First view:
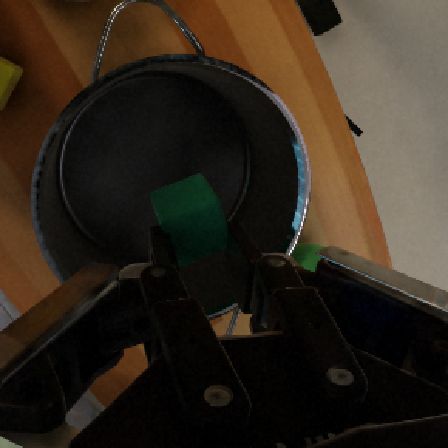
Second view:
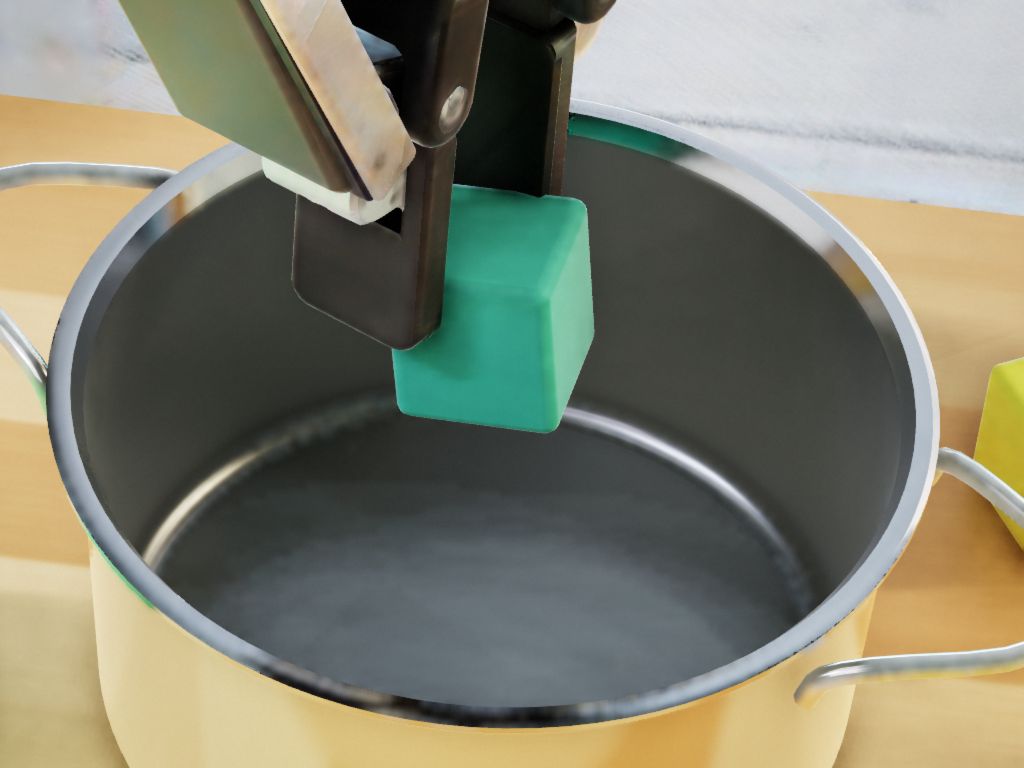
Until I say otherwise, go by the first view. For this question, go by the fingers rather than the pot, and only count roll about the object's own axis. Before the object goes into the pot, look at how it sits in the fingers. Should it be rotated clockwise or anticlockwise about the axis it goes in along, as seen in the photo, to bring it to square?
It should be rotated clockwise.
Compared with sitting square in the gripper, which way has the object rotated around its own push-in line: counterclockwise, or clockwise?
It has rotated counterclockwise, by 19 degrees.
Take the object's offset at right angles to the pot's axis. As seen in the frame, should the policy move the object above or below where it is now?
Below
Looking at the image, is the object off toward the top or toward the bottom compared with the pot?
It's off toward the top of the image.
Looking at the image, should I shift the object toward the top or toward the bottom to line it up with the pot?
Shift it toward the bottom of the image.
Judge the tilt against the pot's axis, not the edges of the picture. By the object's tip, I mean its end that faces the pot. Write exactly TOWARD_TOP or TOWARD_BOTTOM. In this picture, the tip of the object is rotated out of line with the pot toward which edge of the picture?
TOWARD_TOP
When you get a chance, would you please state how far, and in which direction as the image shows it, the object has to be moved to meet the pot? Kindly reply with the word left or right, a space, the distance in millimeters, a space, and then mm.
left 0.7 mm
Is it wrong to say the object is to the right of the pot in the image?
No
